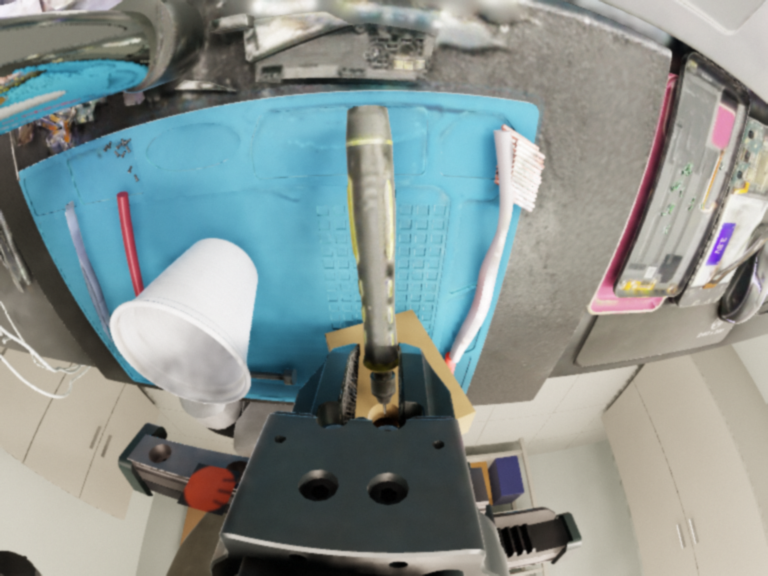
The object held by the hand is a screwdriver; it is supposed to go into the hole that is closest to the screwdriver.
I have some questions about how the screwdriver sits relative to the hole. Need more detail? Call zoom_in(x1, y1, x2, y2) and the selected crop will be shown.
zoom_in(340, 350, 450, 460)
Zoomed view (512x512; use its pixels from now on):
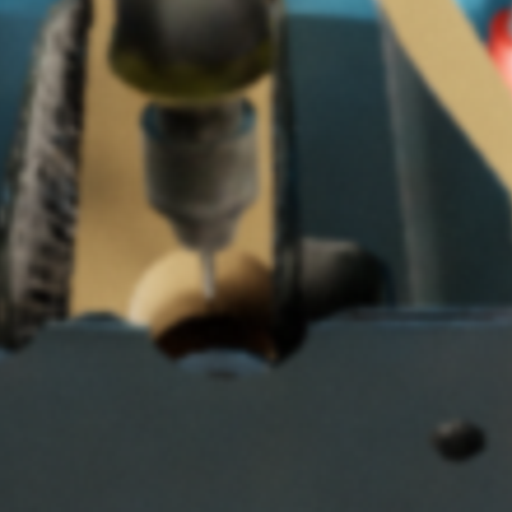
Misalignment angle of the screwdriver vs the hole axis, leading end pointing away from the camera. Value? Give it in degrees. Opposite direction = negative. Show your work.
Leading end at (210,296)
30 mm back along its center line: (192,29)
If it were straight, that would be at (201,122)
The difference has a component of 108.8 px farther from the camera
At about 9.61 px/mm, that's 108.8 / 9.61 = 11.3 mm
Its back end leans asin(11.3 / 30) = 22° that way, so its leading end points closer to the camera
Answer: -22
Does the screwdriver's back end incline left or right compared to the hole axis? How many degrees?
left, 1 deg
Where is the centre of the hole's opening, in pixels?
(209,312)
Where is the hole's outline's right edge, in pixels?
(288,307)
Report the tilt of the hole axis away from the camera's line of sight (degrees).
27 deg
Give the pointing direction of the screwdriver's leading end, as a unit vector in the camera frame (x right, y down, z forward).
[0.05, 0.95, 0.31]
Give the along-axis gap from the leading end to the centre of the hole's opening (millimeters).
3.6 mm
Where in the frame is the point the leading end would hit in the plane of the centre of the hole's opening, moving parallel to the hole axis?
(210,313)
